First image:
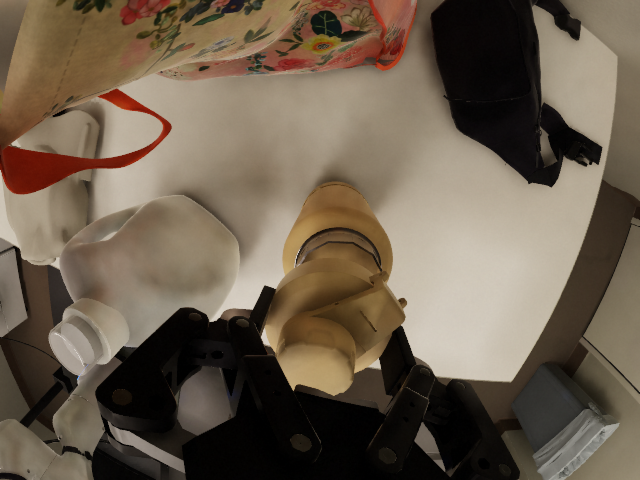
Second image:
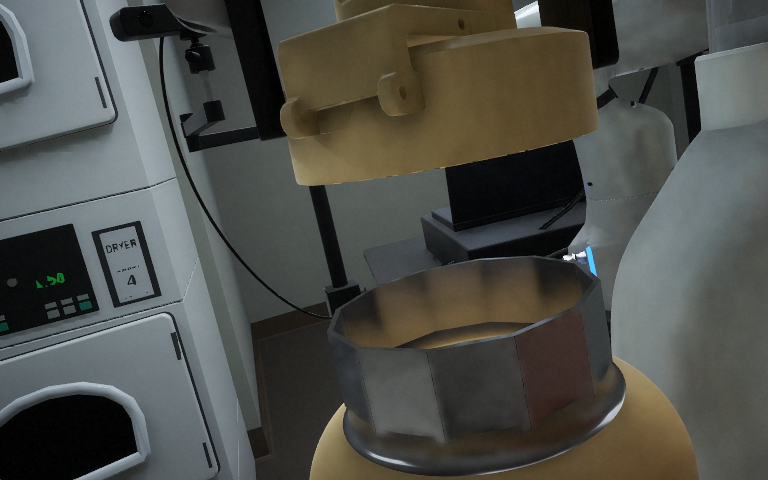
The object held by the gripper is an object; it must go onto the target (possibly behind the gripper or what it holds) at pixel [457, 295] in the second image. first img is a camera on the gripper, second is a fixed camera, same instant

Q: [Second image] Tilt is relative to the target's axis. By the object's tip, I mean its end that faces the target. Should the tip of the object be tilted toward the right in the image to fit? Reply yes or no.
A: yes
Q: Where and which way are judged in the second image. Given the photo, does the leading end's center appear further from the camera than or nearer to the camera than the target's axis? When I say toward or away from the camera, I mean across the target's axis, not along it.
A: Further
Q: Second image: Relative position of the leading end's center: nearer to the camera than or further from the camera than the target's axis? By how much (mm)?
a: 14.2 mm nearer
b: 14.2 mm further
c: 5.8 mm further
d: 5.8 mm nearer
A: c
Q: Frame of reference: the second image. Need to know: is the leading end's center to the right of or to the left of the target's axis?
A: Right
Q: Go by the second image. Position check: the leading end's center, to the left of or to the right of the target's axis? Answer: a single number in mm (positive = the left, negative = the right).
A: -3.2
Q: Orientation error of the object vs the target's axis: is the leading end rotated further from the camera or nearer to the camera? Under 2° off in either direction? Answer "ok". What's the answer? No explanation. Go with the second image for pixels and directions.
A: ok
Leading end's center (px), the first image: [329, 312]
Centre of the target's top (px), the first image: [338, 284]
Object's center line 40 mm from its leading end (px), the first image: [326, 353]
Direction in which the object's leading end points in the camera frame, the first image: [0.06, -0.28, 0.96]
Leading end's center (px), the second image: [443, 154]
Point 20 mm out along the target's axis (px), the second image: [440, 213]
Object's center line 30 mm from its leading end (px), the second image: [421, 21]
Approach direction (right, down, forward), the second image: [0.21, 0.96, 0.19]
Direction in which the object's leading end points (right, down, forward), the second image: [0.19, 0.96, 0.19]
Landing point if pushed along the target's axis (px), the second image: [469, 286]
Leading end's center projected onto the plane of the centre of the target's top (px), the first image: [330, 287]
